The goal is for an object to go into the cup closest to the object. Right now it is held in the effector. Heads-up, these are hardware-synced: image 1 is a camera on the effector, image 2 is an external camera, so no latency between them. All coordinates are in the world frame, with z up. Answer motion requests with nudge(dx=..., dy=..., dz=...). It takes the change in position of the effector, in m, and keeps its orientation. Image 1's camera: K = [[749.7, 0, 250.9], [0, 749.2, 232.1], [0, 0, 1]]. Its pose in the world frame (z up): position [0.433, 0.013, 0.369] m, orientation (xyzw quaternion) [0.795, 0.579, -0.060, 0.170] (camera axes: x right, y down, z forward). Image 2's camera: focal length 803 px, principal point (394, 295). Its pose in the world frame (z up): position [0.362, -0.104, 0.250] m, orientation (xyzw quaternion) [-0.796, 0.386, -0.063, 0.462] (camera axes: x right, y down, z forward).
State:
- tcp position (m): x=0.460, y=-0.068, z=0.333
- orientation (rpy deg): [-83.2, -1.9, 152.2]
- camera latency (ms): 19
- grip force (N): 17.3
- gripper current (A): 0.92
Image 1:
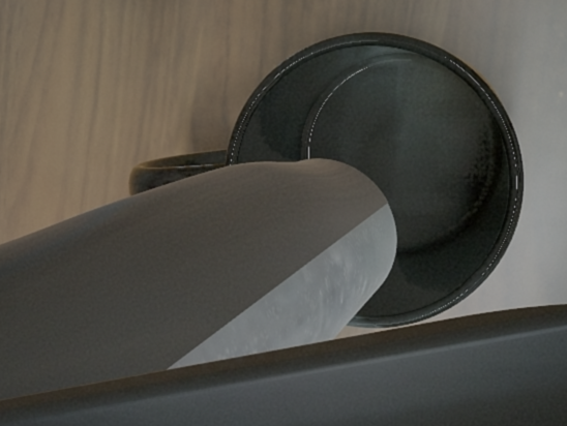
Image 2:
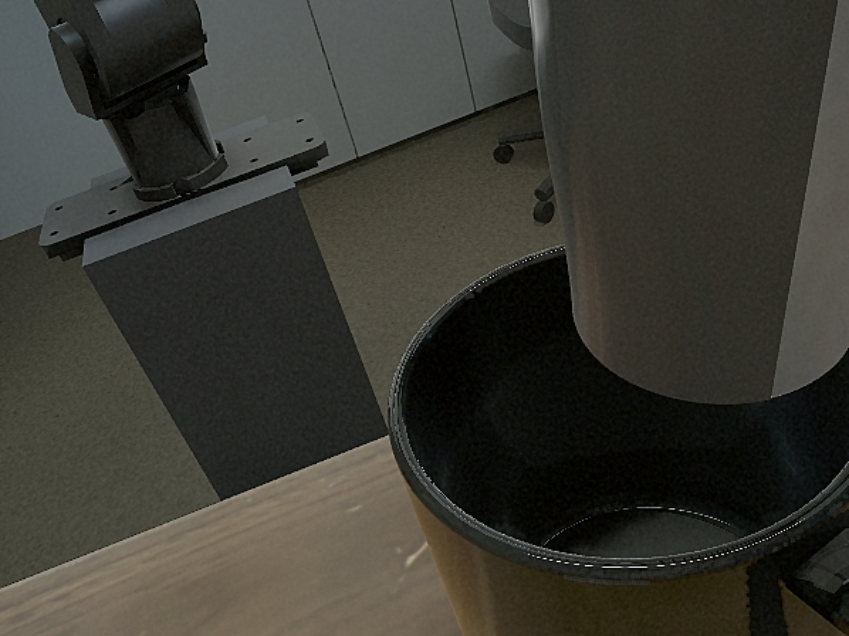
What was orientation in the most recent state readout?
[-83.2, -1.9, 152.2]
